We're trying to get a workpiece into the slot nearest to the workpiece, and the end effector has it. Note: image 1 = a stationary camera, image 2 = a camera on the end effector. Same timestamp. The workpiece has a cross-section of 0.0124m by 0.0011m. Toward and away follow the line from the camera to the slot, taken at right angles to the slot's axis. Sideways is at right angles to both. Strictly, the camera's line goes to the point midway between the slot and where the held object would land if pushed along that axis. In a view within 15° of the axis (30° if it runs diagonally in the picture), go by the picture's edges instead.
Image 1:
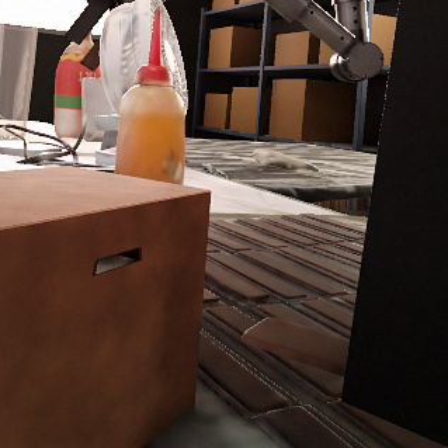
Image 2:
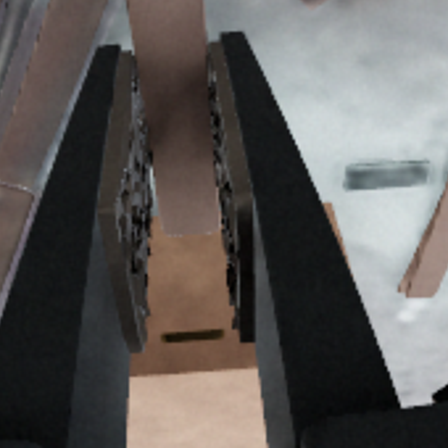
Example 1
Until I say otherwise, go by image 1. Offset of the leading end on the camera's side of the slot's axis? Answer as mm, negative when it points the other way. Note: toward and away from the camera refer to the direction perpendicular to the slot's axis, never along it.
0.7
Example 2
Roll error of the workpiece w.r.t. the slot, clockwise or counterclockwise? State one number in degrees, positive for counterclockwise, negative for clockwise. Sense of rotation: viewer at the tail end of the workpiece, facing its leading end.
0
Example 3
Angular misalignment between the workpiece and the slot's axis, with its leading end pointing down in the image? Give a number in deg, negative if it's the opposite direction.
0
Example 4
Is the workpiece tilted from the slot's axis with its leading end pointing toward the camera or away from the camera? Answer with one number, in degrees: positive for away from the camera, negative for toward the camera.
0
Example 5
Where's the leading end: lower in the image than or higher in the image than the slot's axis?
lower
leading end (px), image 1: (253, 326)
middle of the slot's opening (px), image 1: (119, 260)
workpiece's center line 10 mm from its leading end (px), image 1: (312, 344)
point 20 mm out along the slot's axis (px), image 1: (207, 284)
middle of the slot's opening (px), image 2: (192, 336)
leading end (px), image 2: (191, 235)
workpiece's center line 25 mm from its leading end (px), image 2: (180, 137)
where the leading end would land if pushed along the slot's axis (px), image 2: (201, 322)
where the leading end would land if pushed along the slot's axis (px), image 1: (110, 282)
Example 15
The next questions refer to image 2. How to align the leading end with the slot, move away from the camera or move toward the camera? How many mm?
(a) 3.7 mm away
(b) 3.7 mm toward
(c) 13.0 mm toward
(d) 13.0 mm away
b
